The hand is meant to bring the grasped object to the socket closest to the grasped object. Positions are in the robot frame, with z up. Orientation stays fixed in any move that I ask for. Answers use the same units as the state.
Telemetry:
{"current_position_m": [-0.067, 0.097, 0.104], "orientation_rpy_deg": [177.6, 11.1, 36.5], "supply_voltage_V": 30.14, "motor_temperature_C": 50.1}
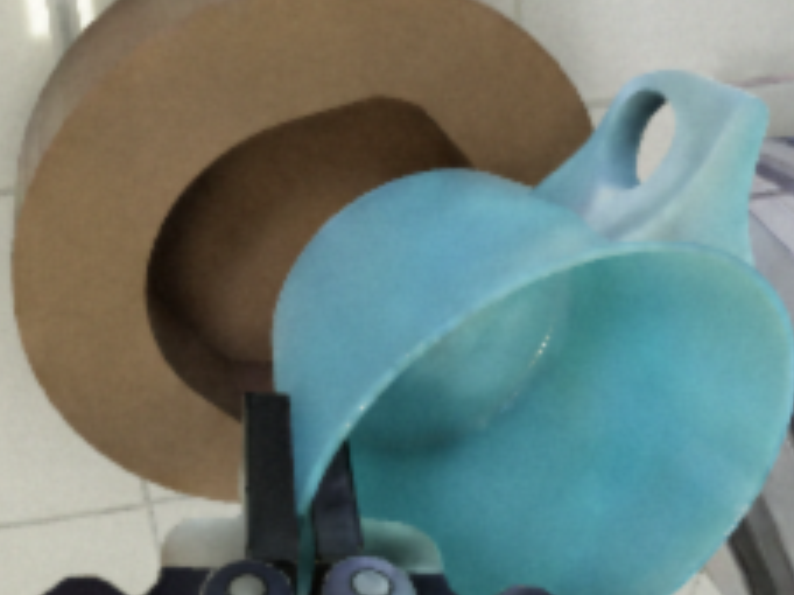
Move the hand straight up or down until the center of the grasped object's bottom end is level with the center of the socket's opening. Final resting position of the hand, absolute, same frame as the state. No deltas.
[-0.067, 0.097, 0.090]
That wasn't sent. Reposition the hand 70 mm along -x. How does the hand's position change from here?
[-0.070, 0.000, 0.000]
